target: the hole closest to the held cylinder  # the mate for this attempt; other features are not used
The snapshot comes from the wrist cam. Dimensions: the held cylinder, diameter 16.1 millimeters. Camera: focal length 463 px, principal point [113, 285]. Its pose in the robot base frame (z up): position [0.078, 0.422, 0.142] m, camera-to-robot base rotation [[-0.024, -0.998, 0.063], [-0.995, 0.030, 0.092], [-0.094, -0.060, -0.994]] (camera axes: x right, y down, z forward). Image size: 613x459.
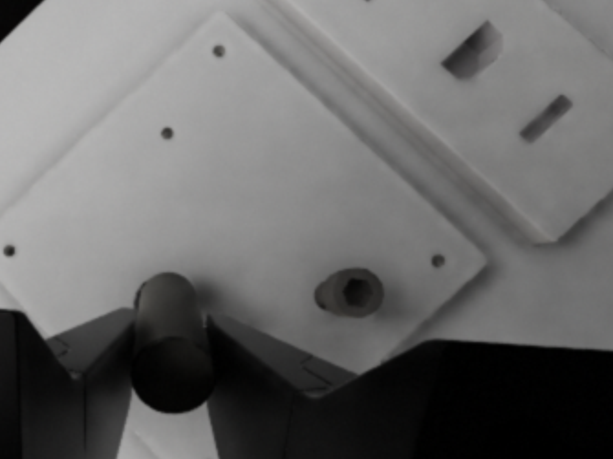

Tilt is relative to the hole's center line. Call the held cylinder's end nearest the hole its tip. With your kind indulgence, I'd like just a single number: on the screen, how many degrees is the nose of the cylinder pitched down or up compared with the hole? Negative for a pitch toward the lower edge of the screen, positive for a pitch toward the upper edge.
+19°
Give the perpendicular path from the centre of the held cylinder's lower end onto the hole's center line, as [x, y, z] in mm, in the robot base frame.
[-1.4, 1.5, 0.0]
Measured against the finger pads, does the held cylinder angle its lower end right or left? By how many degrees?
0°
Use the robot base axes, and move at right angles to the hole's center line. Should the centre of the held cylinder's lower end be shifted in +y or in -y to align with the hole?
+y
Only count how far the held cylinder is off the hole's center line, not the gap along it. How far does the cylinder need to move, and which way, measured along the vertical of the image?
1.5 mm toward the bottom
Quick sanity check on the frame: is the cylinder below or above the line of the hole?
Above
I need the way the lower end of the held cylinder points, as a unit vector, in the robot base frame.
[0.33, -0.01, -0.94]
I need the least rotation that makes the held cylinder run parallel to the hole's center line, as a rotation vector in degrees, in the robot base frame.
[1, 19, 0]
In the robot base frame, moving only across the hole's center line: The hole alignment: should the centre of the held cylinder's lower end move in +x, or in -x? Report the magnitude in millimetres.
1.4 mm -x
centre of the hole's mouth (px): [162, 304]
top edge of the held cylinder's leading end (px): [167, 271]
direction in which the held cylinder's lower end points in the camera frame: [0.09, -0.27, 0.96]
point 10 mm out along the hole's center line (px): [163, 303]
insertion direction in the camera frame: [0.09, 0.06, 0.99]
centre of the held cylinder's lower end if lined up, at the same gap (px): [163, 303]
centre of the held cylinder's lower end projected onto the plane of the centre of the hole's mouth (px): [167, 299]
